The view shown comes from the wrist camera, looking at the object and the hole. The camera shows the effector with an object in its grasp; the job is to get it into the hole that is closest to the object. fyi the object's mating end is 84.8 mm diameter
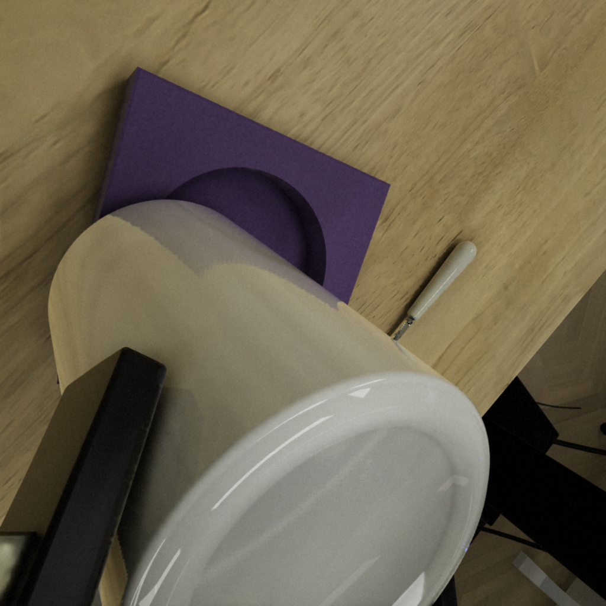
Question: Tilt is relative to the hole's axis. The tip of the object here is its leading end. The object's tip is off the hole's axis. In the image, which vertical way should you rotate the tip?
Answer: Down

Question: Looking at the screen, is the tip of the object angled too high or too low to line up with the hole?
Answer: Too high

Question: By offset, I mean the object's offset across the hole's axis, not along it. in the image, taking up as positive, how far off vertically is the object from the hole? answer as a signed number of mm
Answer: -9.8 mm

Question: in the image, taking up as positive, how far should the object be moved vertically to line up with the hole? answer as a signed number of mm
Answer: +9.8 mm

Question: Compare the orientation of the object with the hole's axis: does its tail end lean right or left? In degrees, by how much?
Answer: Right, 1 degree

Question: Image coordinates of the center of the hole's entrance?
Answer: (239, 272)

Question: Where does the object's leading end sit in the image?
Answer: (169, 306)

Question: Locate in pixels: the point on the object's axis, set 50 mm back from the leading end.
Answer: (206, 360)

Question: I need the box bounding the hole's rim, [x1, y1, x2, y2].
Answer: [133, 167, 325, 364]

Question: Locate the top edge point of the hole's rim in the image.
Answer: (234, 166)

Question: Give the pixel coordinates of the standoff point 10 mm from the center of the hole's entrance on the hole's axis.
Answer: (248, 278)

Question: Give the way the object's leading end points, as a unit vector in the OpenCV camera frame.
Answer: [-0.47, -0.32, 0.82]

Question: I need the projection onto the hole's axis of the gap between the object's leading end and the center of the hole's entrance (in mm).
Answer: 2.6 mm

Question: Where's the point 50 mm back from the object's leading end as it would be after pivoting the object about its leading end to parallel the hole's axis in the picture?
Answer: (202, 356)

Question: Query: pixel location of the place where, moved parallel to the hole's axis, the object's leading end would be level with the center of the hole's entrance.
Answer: (168, 304)
